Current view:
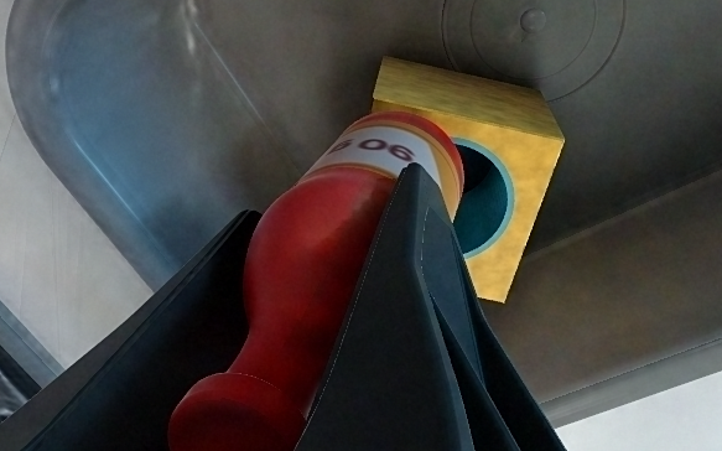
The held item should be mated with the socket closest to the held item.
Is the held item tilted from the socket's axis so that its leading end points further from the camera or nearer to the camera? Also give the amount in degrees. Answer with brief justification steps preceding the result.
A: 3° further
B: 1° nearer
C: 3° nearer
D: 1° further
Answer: Leading end at (397, 173)
50 mm back along its center line: (343, 265)
If it were straight, that would be at (385, 280)
The difference has a component of 11.4 px nearer to the camera
At about 4.57 px/mm, that's 11.4 / 4.57 = 2.5 mm
Its tail end leans asin(2.5 / 50) = 3° that way, so its leading end points further from the camera
Answer: A
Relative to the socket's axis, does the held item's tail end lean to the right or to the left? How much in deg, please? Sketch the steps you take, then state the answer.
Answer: Leading end at (397, 173)
50 mm back along its center line: (343, 265)
If it were straight, that would be at (385, 280)
The difference has a component of 42.3 px to the left
At about 5.34 px/mm, that's 42.3 / 5.34 = 7.9 mm
Its tail end leans asin(7.9 / 50) = 9° that way, so its leading end points to the right
Answer: 9° left
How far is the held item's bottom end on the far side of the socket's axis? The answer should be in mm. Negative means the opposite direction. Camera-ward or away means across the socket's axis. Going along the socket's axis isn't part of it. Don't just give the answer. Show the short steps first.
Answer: Leading end at (397, 173), socket at (443, 202)
Gap along the axis ≈ 15.5 mm
Pushed straight in, it lands at (400, 151)
Its miss has a component of 49.8 px nearer to the camera
Scale that way ≈ 3.3 px/mm
Offset = 49.8 / 3.3 = 15.1 mm
Answer: -15.1
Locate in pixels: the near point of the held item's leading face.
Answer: (399, 108)
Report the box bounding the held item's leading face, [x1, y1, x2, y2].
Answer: [333, 109, 463, 234]
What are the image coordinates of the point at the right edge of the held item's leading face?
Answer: (464, 179)
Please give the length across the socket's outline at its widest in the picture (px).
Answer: 127
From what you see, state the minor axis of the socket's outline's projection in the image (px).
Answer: 113
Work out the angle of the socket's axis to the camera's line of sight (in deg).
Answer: 26
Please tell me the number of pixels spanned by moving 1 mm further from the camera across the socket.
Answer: 3.2
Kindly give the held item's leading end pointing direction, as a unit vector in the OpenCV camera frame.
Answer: [0.28, -0.38, 0.88]
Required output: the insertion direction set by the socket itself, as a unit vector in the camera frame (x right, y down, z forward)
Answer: [0.12, -0.44, 0.89]
